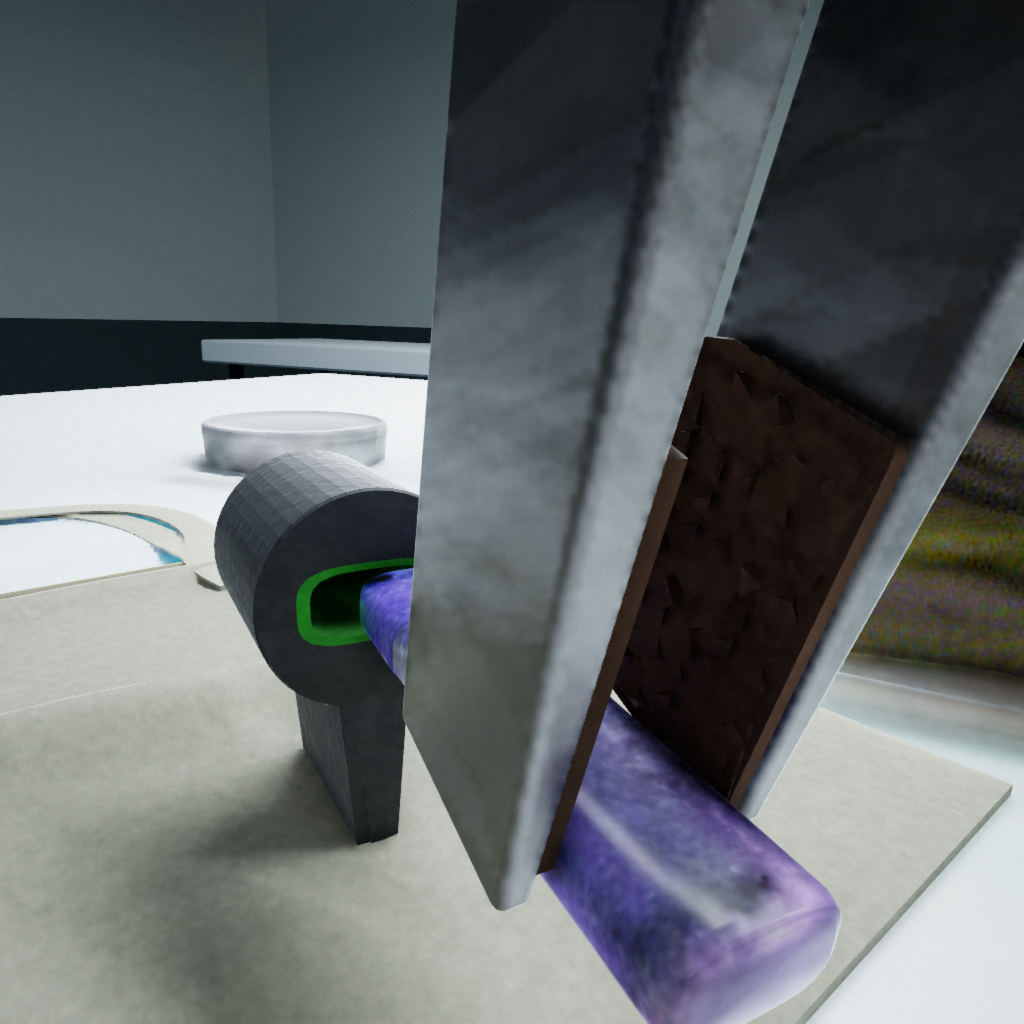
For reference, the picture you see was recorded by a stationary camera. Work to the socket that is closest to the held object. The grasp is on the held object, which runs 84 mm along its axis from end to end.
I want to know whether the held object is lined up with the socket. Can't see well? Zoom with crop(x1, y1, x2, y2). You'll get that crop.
crop(210, 450, 660, 900)
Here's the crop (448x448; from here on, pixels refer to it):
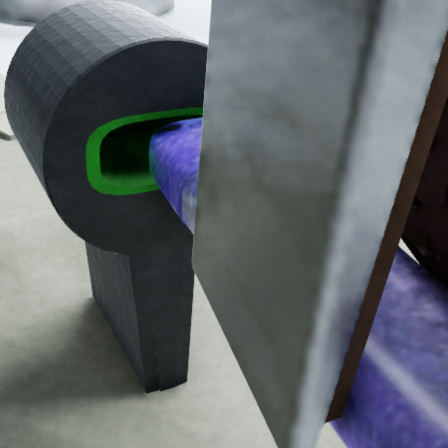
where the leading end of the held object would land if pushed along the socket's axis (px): (194, 136)
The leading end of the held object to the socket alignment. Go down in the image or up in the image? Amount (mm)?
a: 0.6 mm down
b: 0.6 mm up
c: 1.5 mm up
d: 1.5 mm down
d
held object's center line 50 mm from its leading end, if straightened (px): (353, 270)
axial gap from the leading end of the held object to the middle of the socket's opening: 3.1 mm
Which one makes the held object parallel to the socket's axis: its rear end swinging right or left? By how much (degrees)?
0 degrees
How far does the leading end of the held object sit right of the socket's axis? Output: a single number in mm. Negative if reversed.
6.0
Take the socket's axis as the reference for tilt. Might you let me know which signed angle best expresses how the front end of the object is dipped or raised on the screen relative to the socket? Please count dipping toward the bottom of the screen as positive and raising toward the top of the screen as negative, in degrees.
-5°
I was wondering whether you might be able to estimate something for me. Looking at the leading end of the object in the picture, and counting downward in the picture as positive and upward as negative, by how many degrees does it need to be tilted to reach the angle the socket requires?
+5°
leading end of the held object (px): (200, 141)
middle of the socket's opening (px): (162, 150)
